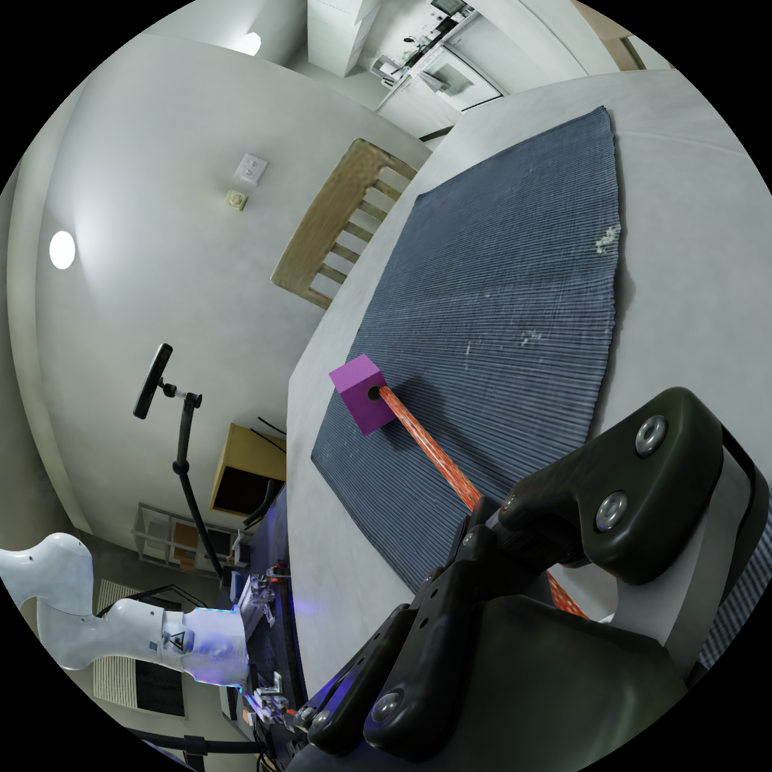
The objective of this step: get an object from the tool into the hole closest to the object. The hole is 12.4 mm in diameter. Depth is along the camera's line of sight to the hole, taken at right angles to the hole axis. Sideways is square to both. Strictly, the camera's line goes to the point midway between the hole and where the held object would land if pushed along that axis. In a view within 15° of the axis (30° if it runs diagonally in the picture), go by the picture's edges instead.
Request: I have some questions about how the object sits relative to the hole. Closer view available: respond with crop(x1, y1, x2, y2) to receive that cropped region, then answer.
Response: crop(350, 340, 450, 440)
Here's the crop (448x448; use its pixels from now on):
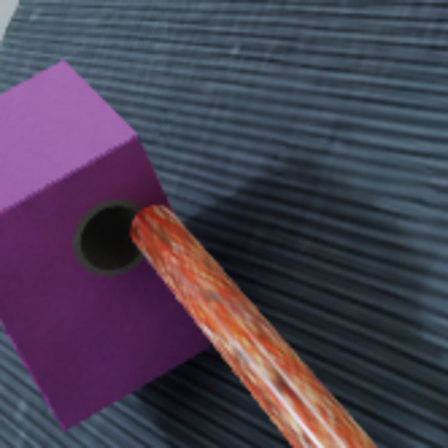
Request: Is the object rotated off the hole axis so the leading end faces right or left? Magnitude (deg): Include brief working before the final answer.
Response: Leading end at (152, 226)
50 mm back along its center line: (266, 365)
If it were straight, that would be at (272, 363)
The difference has a component of 5.5 px left
At about 6.86 px/mm, that's 5.5 / 6.86 = 0.8 mm
Its back end leans asin(0.8 / 50) = 1° that way, so its leading end points right
Answer: 1 degree right
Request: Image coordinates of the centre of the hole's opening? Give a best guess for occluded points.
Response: (113, 238)
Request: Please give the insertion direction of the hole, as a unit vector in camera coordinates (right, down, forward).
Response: [-0.35, -0.38, 0.85]
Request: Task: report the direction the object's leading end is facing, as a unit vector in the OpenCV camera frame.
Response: [-0.34, -0.39, 0.86]
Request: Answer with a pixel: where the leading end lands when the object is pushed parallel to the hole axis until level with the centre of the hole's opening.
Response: (148, 222)
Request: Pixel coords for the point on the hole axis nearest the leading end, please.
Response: (117, 242)
